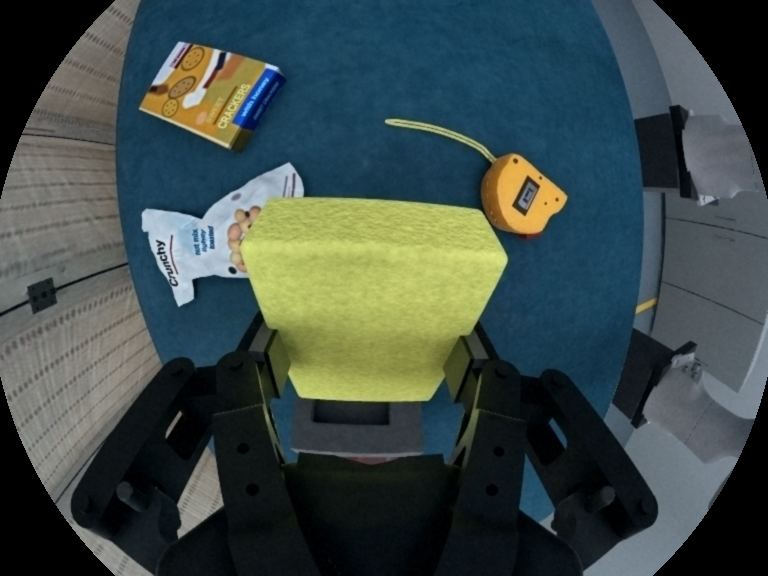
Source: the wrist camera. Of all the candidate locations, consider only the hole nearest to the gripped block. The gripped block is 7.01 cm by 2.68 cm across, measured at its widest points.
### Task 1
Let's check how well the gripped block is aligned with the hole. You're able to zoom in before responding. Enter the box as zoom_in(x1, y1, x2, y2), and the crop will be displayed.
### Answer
zoom_in(180, 150, 520, 490)
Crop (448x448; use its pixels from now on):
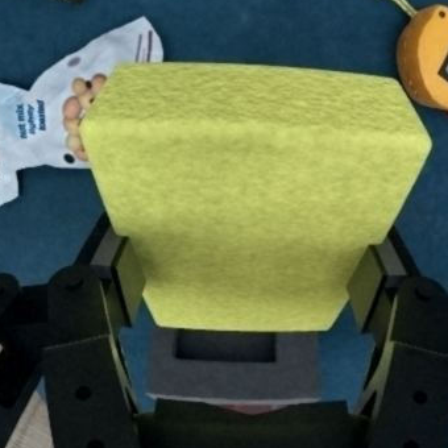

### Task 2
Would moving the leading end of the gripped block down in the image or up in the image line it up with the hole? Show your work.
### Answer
Leading end at (243, 302), hole at (225, 341)
Gap along the axis ≈ 112.8 mm
Pushed straight in, it lands at (239, 362)
Its miss has a component of 20.9 px down in the image
Scale that way ≈ 1.34 px/mm
Offset = 20.9 / 1.34 = 15.6 mm
So: up

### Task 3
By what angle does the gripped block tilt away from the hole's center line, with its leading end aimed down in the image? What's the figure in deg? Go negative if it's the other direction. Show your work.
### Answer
Leading end at (243, 302)
50 mm back along its center line: (248, 232)
If it were straight, that would be at (249, 237)
The difference has a component of 5.7 px up in the image
At about 2.83 px/mm, that's 5.7 / 2.83 = 2.0 mm
Its rear end leans asin(2.0 / 50) = 2° that way, so its leading end points down in the image
So: 2

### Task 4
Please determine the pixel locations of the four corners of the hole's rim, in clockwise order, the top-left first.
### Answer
(175, 318), (276, 322), (278, 362), (171, 358)

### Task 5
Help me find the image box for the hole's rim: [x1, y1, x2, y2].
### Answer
[171, 318, 278, 362]

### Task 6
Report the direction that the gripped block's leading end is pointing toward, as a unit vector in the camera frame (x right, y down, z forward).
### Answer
[-0.09, 0.69, 0.71]

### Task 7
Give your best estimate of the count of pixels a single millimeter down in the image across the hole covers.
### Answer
1.3
